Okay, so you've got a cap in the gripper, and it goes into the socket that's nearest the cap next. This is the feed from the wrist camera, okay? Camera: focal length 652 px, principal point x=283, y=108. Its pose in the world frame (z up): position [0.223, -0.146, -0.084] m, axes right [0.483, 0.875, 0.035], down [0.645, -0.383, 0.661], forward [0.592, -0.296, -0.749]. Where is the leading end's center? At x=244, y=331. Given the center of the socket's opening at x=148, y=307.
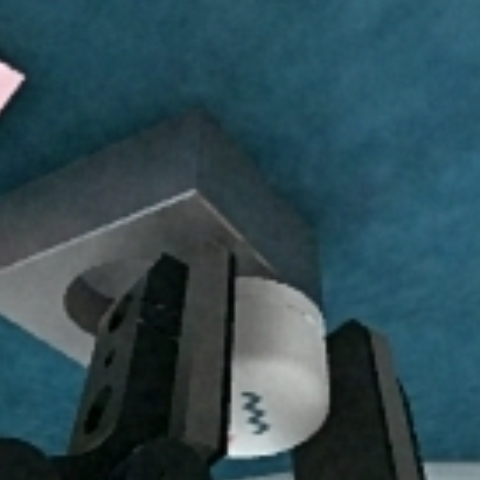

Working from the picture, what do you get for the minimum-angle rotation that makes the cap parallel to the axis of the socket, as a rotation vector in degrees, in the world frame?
[2, 7, 0]
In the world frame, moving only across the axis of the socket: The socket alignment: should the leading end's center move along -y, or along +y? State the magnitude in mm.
-y, 16 mm
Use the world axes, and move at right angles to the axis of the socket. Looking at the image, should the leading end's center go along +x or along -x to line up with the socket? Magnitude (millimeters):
-x, 9 mm
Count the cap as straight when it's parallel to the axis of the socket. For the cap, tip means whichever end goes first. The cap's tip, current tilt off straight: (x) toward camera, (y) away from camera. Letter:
y
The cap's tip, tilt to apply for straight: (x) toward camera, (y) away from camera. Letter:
x
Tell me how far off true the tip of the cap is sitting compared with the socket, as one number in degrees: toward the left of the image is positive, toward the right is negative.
-2.2°
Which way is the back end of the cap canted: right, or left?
It's canted left.
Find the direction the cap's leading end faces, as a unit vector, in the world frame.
[0.12, -0.04, -0.99]
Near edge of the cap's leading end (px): x=252, y=277
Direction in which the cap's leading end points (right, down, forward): [-0.01, -0.56, 0.83]
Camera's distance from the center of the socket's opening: 13.6 cm
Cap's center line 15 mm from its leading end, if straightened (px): x=243, y=411
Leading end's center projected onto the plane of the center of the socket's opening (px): x=244, y=305
